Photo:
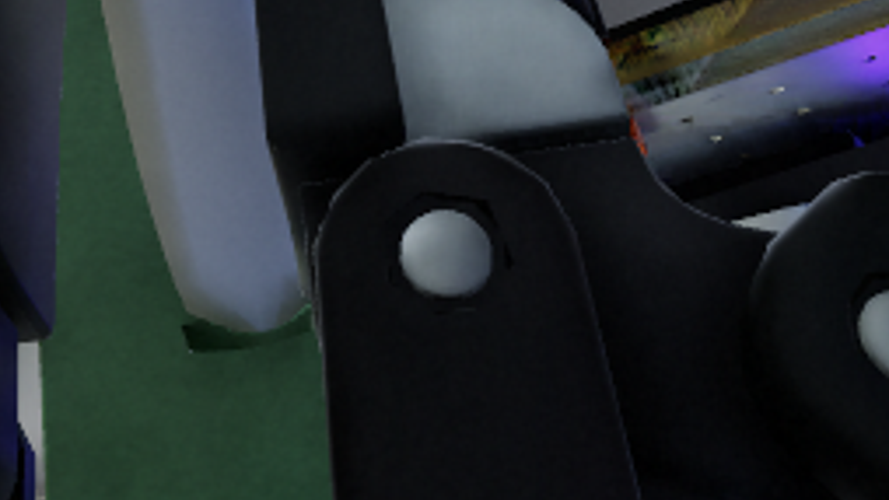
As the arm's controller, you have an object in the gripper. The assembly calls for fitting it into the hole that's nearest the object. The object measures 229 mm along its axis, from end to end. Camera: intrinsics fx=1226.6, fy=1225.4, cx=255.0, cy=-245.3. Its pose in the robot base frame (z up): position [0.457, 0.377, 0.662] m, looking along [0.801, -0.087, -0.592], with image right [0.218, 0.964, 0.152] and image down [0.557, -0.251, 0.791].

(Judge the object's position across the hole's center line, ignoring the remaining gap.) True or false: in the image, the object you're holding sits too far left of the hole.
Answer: False

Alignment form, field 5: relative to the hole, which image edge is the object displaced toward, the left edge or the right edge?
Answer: Right edge

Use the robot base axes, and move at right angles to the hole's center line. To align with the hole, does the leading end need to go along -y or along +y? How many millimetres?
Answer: -y, 1.8 mm

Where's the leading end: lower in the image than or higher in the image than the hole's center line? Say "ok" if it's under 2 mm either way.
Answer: Lower

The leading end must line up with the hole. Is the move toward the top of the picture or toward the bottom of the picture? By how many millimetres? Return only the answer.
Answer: Up, 4.2 mm

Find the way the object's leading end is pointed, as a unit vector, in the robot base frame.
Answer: [0.95, -0.14, 0.29]

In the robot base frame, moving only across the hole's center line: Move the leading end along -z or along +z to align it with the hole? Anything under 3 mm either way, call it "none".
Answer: -z

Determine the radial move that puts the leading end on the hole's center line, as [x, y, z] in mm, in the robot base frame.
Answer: [-0.3, -1.8, -4.5]

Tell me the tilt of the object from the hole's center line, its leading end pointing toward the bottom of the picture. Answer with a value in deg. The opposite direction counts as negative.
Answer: 16.5

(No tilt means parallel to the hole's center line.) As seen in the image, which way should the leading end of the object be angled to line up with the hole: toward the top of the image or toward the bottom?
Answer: top

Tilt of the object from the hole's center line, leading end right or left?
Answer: Right

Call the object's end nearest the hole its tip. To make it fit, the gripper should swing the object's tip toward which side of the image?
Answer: Left

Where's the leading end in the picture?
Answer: [261, 321]

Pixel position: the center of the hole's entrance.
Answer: [248, 330]

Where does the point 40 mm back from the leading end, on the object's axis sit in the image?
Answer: [213, 107]

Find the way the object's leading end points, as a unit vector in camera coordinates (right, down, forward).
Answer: [0.12, 0.79, 0.60]

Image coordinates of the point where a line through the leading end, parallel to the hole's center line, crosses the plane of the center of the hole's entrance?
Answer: [267, 364]
